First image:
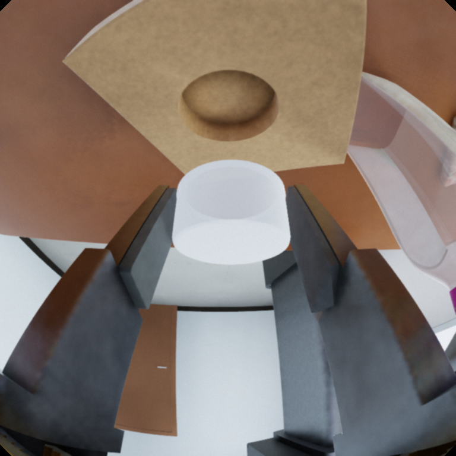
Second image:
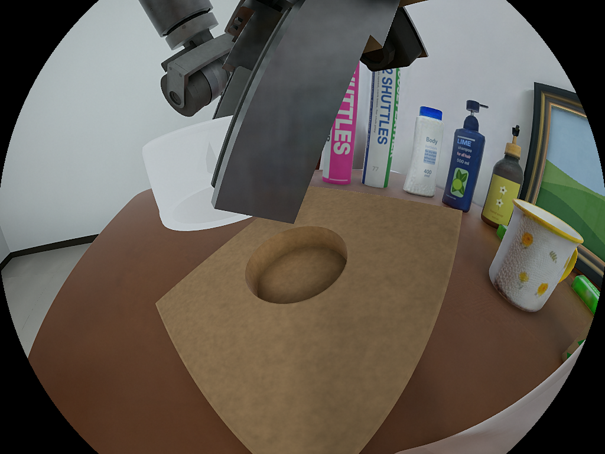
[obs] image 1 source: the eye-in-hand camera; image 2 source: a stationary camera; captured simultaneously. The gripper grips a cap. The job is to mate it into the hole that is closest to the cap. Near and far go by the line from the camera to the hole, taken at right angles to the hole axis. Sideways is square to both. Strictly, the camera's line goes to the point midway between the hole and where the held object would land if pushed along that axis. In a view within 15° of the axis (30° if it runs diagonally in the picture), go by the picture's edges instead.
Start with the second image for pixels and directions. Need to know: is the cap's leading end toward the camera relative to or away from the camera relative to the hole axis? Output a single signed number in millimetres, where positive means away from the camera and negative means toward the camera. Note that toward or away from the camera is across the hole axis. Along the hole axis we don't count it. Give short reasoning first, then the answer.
The second image: leading end at (227, 195), hole at (293, 258)
The first image: leading end at (231, 197), hole at (228, 110)
Let g be the gap along the axis, d the offset away from the second image's camera, and s the offset to the right in the second image
s ≈ -11.2 mm
In the second image it looks 23.6 mm out along the axis: 0.75 g + 0.65 d + 0.06 s = 23.6
In the first image it looks 0.3 mm across the axis (right is positive): -0.99 d + 0.17 s = 0.3
Solving: g = 34.3 mm, d = -2.2 mm
So: -2.2
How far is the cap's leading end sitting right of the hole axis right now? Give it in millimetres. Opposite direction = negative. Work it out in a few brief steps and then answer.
Leading end at (227, 195), hole at (293, 258)
Gap along the axis ≈ 34.1 mm
Pushed straight in, it lands at (268, 274)
Its miss has a component of 29.7 px left
Scale that way ≈ 2.64 px/mm
Offset = 29.7 / 2.64 = 11.2 mm
So: -11.2
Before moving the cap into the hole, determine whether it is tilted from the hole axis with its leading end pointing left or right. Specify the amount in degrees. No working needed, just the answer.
10° left
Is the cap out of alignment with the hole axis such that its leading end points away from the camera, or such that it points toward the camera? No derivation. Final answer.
toward
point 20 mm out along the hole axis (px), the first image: (229, 148)
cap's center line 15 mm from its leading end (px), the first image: (231, 234)
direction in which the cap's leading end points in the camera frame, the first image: [0.00, -0.89, 0.45]
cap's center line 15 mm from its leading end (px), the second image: (216, 143)
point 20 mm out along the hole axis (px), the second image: (276, 215)
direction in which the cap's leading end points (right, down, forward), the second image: [0.11, 0.87, 0.48]
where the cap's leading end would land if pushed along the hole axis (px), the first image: (229, 129)
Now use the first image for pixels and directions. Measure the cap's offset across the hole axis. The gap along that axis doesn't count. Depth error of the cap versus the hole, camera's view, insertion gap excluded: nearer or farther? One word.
farther
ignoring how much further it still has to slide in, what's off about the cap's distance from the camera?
it's too far
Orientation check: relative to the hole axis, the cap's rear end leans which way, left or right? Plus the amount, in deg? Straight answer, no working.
0°
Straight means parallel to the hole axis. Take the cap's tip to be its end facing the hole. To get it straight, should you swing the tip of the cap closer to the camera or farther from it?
closer
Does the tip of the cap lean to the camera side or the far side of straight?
It leans to the far side, by 11°.
